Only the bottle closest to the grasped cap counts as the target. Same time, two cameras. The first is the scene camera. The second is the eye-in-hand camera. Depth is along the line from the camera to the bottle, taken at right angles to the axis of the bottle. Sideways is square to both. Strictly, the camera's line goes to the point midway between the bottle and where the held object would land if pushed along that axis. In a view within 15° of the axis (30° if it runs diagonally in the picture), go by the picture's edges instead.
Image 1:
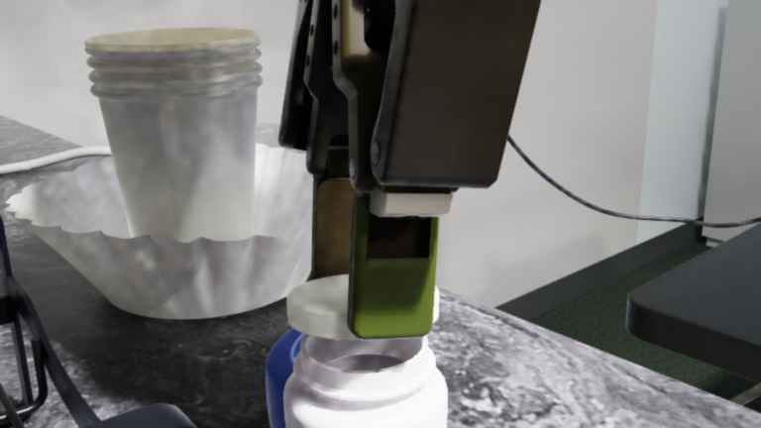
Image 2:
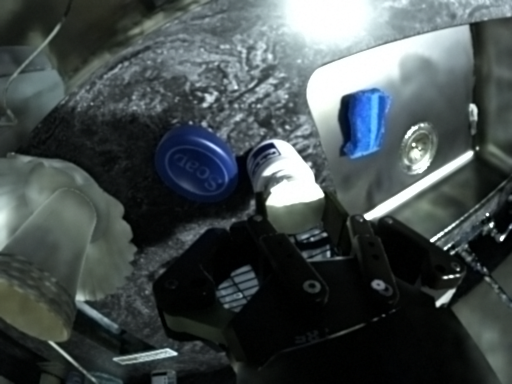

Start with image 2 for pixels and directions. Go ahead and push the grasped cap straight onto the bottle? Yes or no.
No. Tilt the grasped cap's tail end 6° to the right and 5° further from the camera, pivoting on its leading end. Then guide it straight on.

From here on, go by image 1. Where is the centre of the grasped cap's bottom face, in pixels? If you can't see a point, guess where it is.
(363, 316)

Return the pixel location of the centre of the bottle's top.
(364, 341)

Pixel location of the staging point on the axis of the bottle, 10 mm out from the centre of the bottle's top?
(363, 310)

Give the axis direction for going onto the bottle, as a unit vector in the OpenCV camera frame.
[0.02, 0.95, 0.30]

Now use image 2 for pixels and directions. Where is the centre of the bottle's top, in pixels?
(291, 198)

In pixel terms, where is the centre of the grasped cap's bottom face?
(293, 204)

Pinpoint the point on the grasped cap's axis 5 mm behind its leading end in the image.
(294, 208)

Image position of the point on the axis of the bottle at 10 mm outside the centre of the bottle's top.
(295, 206)

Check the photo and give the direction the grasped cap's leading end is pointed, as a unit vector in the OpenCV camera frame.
[-0.04, -0.50, 0.86]

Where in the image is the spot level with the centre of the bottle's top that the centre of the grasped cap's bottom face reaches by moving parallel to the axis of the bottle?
(290, 198)

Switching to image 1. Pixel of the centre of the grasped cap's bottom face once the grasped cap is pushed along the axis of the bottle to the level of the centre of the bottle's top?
(364, 340)

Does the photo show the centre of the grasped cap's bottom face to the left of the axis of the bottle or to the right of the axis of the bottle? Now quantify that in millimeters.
0.0 mm
